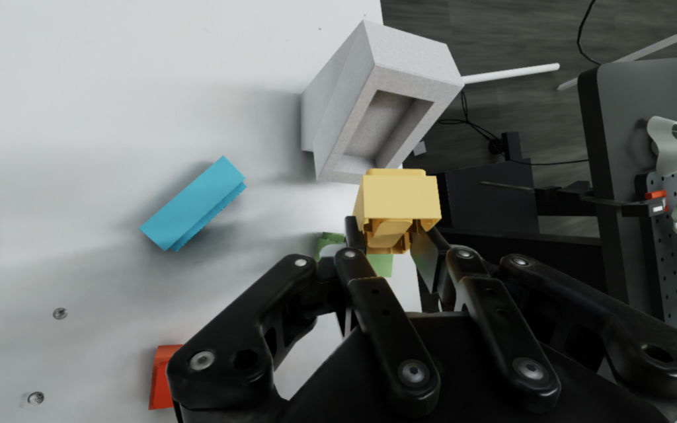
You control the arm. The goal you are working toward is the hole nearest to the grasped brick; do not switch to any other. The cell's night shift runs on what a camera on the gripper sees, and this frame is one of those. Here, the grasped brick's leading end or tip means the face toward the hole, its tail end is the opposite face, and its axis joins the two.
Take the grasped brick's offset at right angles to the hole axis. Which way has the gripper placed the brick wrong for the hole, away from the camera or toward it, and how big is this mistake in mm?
Away from the camera, 2 mm.
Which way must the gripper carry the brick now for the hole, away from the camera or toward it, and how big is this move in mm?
Toward the camera, 2 mm.
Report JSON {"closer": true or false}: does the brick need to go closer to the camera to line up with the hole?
{"closer": true}
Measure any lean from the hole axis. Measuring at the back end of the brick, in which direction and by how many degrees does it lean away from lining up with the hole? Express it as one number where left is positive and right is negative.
+8°
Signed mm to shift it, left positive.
-3 mm
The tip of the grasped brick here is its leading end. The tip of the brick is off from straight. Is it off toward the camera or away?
toward
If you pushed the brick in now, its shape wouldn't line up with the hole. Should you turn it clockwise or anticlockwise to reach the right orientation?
Turn it clockwise.
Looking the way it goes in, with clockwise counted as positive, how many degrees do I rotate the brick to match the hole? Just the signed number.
+17
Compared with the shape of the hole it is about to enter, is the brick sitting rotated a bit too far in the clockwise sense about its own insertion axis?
No
